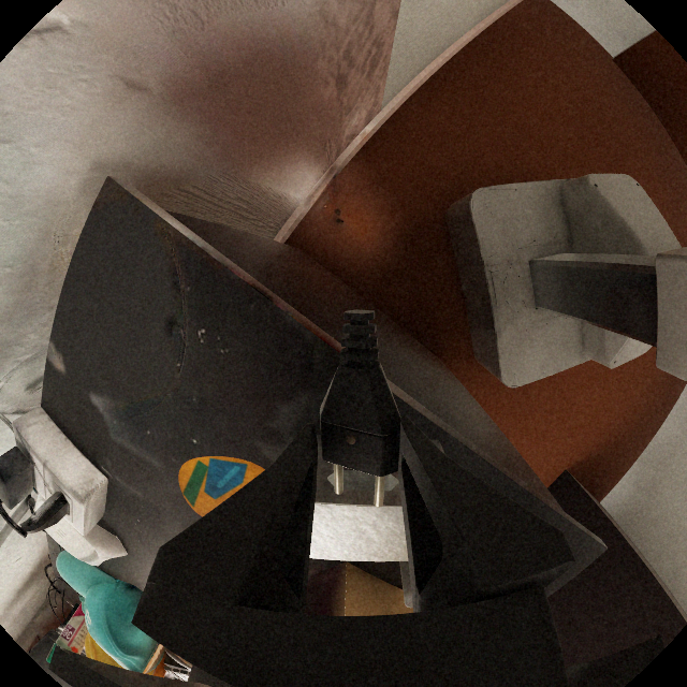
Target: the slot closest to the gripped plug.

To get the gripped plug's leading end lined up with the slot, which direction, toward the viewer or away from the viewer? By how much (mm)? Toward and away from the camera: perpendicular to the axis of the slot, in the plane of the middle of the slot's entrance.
away, 18.2 mm
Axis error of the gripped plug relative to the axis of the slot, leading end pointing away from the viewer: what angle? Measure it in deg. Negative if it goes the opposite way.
-1
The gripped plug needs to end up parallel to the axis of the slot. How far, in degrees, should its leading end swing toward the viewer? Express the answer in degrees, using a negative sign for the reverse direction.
-1
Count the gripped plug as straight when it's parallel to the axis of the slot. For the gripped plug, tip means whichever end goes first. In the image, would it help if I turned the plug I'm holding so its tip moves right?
No
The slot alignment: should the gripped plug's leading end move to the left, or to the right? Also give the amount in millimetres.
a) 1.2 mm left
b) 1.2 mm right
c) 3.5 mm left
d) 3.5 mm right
b
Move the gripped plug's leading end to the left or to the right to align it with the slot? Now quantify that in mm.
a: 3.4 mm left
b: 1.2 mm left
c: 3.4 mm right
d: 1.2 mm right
d
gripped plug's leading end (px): [358, 499]
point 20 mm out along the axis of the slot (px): [367, 447]
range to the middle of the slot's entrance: 15.4 cm
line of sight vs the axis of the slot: 50°
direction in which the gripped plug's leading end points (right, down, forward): [0.01, 0.97, 0.22]
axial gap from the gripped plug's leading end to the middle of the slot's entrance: 3.4 mm
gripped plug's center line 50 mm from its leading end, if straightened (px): [368, 397]
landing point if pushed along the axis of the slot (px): [357, 505]
